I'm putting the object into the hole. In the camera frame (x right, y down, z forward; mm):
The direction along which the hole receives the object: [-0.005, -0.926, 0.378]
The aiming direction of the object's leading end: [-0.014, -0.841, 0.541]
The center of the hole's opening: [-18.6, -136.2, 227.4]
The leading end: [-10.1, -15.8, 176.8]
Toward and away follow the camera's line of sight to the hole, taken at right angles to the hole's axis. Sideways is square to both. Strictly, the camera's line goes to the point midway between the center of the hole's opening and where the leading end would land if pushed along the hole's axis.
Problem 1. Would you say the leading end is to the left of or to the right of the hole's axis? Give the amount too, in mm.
Right, 7.6 mm
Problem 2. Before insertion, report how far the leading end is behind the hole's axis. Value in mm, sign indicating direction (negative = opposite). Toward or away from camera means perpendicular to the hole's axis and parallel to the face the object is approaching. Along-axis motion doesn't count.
-2.0
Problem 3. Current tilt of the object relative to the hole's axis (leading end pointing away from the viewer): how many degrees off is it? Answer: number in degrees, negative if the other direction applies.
11
